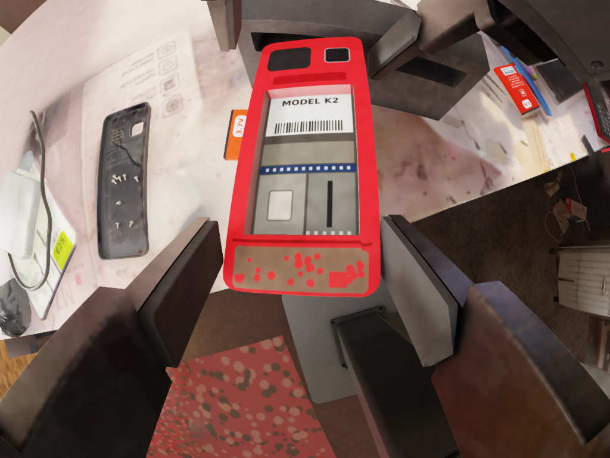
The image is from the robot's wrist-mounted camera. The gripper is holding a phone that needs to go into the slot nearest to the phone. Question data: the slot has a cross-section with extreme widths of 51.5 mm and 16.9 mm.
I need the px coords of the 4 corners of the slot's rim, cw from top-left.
[250, 32], [347, 40], [343, 59], [255, 51]
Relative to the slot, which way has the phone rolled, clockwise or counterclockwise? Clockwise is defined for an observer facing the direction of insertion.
Counterclockwise
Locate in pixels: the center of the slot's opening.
[298, 44]
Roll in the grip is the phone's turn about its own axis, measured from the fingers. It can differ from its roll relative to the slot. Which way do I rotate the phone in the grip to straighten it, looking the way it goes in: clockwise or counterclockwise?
clockwise
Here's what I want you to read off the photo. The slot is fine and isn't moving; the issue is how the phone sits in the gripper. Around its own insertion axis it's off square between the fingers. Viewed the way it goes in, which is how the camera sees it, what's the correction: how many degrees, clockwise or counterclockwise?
10 degrees clockwise
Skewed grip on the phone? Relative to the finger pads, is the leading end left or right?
Right
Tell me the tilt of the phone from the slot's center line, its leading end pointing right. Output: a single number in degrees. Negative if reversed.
-4
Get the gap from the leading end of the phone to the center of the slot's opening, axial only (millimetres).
11.2
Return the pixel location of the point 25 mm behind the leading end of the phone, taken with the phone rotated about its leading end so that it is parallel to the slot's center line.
[305, 87]
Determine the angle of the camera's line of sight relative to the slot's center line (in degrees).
47
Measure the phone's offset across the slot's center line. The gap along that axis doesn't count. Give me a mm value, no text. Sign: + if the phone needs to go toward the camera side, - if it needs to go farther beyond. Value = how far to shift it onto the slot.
-11.3
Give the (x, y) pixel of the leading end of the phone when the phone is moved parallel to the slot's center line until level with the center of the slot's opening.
[316, 34]
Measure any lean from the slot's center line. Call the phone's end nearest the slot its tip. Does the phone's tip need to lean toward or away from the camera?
It needs to lean toward the camera.
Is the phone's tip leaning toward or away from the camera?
It's leaning away from the camera.
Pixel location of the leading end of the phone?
[313, 48]
